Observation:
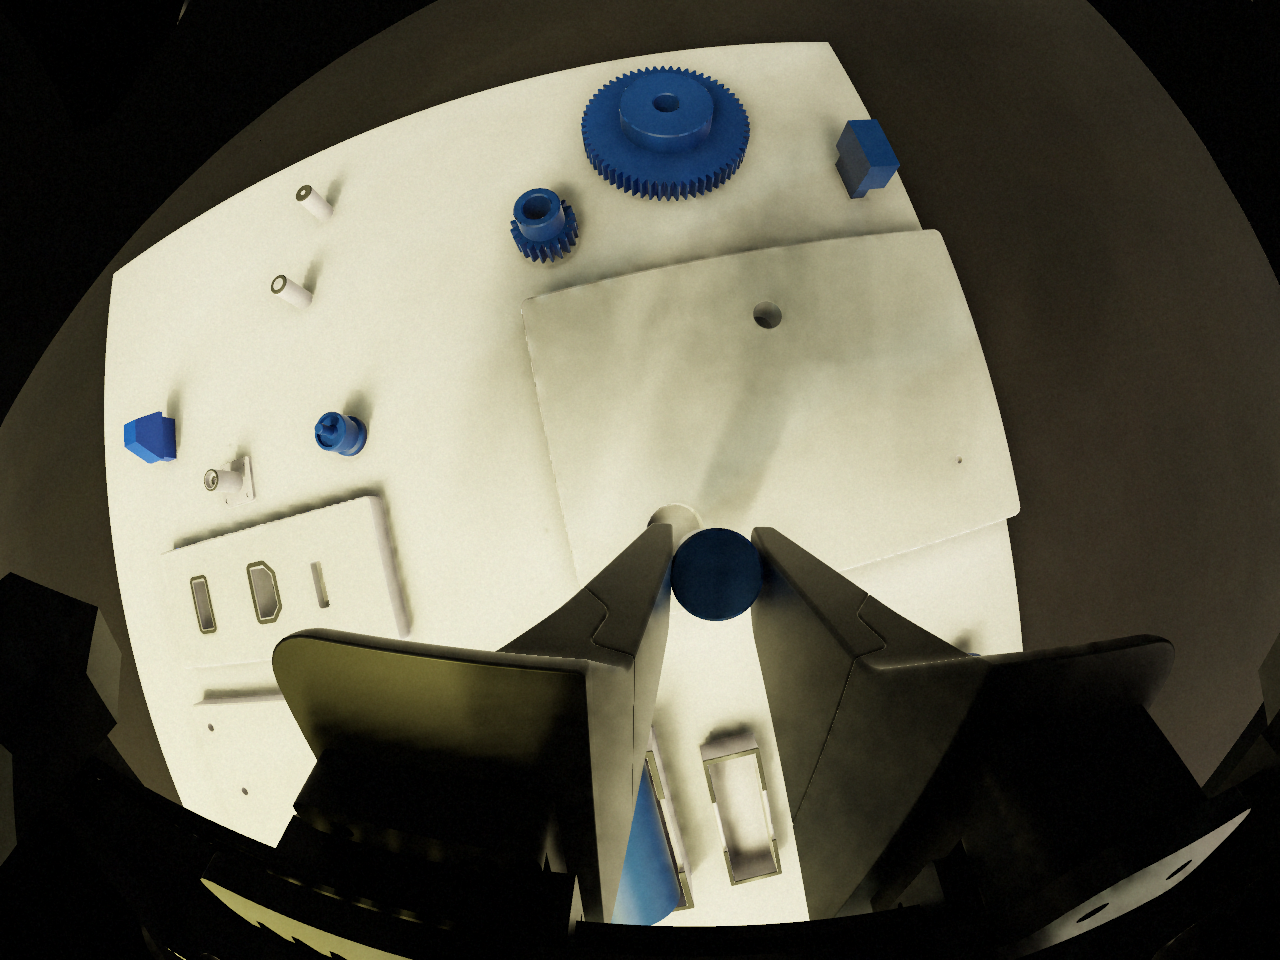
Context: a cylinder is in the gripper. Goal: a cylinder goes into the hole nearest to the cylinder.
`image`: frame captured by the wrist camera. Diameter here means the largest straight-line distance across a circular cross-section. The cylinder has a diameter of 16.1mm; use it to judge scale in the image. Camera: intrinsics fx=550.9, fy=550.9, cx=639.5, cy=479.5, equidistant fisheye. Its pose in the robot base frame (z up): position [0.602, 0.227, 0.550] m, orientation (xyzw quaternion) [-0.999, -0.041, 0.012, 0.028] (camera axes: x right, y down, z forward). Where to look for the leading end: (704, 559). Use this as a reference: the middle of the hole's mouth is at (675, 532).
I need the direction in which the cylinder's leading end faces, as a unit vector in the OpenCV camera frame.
[0.07, 0.09, 0.99]
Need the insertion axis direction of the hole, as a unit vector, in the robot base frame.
[0.00, 0.00, -1.00]
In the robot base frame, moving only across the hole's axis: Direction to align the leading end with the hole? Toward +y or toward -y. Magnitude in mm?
5.8 mm +y
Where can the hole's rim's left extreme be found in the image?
(646, 532)
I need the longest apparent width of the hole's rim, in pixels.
58
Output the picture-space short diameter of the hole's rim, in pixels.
57
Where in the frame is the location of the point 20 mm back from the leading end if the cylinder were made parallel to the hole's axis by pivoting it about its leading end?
(713, 567)
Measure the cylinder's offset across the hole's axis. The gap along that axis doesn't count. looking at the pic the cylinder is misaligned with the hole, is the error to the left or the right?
to the right
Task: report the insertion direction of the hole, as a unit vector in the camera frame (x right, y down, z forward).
[0.02, 0.06, 1.00]
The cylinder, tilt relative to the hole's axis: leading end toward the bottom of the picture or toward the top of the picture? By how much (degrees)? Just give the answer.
2 degrees down
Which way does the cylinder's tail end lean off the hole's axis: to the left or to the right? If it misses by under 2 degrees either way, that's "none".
Left
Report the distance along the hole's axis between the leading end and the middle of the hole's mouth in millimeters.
Unclear from nearly end-on: about 6 to 23 mm. A look from the side would settle it.
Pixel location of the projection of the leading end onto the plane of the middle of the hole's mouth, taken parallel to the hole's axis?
(698, 553)
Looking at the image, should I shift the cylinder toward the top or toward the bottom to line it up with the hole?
Shift it toward the top of the image.
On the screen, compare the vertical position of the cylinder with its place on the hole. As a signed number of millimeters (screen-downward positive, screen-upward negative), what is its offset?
+6.3 mm
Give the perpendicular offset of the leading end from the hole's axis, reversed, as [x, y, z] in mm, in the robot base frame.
[-7.3, 5.8, 0.0]
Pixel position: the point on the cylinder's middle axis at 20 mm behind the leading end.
(708, 564)
